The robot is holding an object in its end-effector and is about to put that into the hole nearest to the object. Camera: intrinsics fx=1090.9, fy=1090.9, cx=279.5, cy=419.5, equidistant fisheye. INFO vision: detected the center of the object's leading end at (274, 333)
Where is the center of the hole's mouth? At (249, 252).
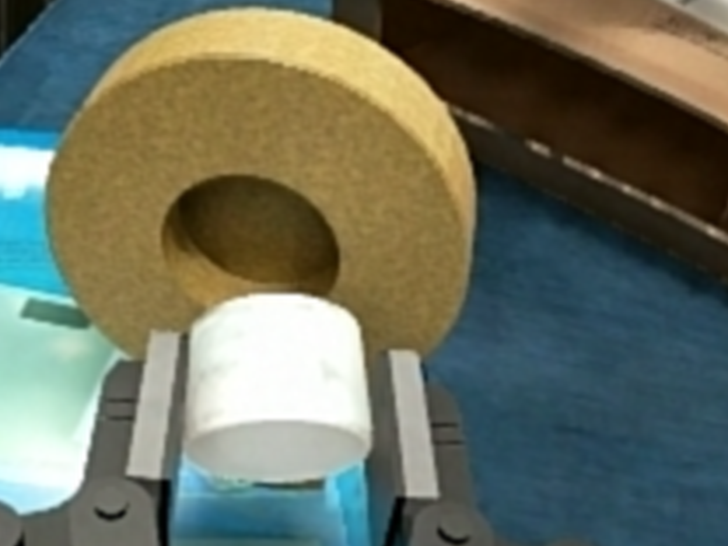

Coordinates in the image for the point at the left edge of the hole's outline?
(162, 223)

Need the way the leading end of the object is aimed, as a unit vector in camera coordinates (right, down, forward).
[-0.02, -0.93, 0.38]

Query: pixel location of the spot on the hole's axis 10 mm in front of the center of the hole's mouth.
(238, 280)

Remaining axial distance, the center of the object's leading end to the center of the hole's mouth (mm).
30.8 mm

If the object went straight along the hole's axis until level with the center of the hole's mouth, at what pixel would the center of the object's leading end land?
(304, 237)

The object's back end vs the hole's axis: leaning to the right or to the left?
right

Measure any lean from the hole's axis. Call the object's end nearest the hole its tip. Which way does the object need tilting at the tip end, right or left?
Right

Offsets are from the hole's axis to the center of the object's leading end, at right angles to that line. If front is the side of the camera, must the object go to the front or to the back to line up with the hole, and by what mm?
To the back, 8.3 mm.

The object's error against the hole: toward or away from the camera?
Toward

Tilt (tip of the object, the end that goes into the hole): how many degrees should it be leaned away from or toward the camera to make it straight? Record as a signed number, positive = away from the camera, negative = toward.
20°

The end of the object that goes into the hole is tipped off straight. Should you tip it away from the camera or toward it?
away
